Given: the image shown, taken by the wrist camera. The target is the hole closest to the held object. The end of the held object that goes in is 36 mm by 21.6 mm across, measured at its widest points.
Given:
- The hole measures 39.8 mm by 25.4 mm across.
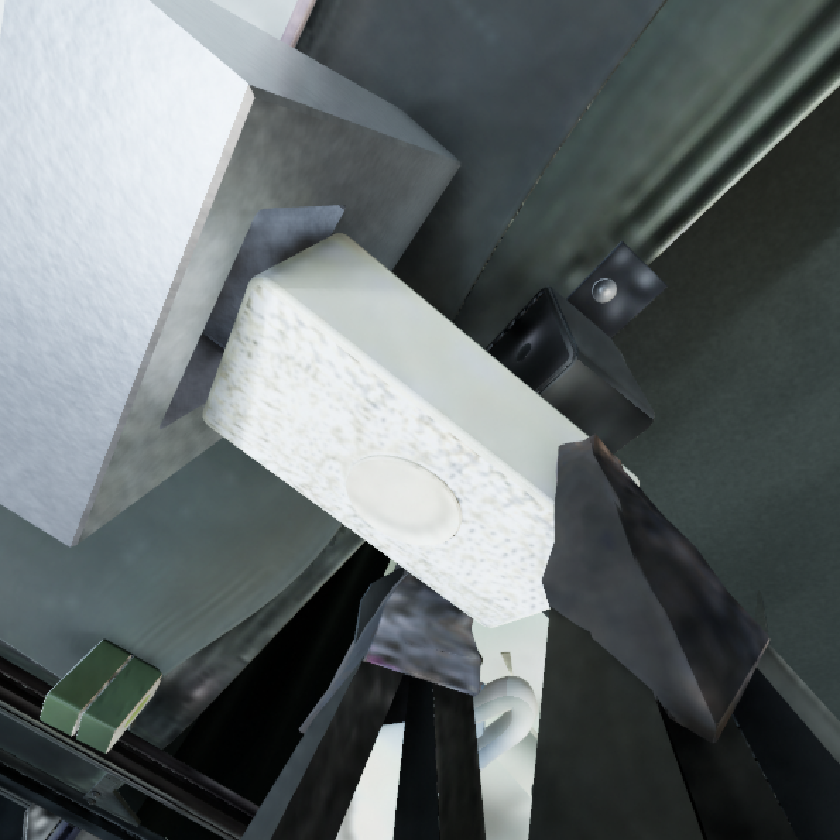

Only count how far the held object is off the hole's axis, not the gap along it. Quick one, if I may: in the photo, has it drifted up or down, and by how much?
Down, 1 mm
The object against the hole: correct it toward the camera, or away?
toward the camera
